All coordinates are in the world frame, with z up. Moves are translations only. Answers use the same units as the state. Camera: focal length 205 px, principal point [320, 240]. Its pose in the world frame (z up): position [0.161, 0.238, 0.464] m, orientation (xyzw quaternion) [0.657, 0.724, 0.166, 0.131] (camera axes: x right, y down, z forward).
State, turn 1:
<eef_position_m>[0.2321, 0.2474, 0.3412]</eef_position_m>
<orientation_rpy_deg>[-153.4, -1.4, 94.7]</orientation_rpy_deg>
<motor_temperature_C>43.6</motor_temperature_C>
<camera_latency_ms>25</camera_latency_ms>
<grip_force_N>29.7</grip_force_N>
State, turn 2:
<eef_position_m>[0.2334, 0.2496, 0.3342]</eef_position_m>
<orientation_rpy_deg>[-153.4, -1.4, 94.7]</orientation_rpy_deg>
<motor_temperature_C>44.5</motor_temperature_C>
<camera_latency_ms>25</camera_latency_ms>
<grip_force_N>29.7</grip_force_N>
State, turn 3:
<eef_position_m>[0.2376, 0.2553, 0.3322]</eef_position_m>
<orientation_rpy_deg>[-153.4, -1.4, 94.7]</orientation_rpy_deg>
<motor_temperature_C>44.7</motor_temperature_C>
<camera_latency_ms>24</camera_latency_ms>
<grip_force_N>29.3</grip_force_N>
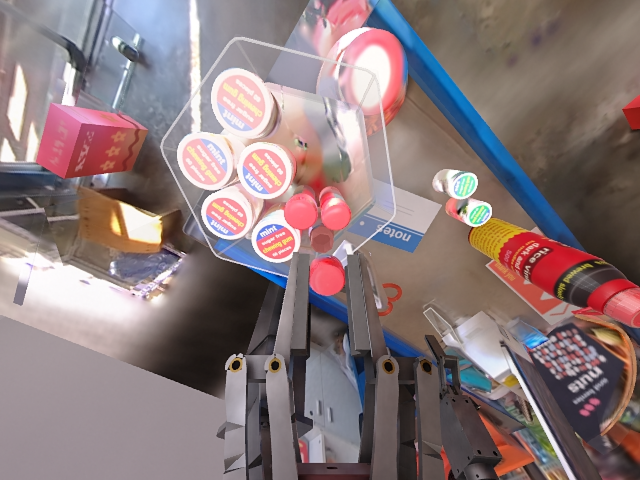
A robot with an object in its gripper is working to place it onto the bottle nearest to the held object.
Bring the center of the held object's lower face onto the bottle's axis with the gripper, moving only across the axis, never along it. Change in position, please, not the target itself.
[-0.0071, -0.0027, 0.0000]
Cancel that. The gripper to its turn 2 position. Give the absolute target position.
[0.2334, 0.2496, 0.3342]
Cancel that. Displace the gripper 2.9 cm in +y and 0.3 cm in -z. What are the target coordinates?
[0.2376, 0.2843, 0.3292]
